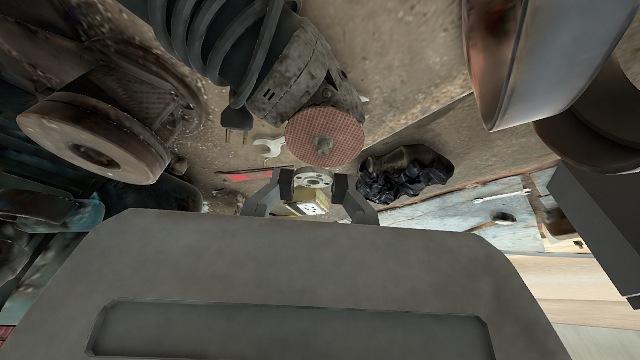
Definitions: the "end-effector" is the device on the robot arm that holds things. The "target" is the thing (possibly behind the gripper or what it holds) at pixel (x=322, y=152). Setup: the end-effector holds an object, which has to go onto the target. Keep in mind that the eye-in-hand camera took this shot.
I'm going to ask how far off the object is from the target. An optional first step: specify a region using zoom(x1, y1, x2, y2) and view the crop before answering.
zoom(280, 130, 380, 230)
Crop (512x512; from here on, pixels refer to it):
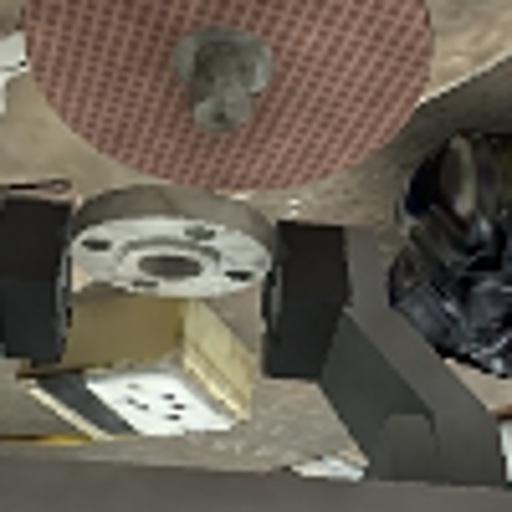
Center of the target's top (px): [217, 116]
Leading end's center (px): [173, 230]
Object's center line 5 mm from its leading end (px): [170, 260]
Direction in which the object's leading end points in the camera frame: [0.06, -0.92, 0.39]
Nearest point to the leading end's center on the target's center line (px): [208, 193]
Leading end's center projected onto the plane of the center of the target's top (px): [183, 155]
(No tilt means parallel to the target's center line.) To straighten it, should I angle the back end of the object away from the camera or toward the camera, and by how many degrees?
Toward the camera, 12 degrees
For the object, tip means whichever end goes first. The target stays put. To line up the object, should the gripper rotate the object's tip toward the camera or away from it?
Rotate the tip 12° away from the camera.
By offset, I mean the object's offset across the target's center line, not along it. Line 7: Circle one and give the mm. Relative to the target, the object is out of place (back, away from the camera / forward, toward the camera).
Back, away from the camera, 10 mm
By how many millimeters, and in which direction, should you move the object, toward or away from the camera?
10 mm toward the camera
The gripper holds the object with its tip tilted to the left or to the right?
The tip is tilted to the left.
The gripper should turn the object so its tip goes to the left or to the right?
So the tip goes to the right.
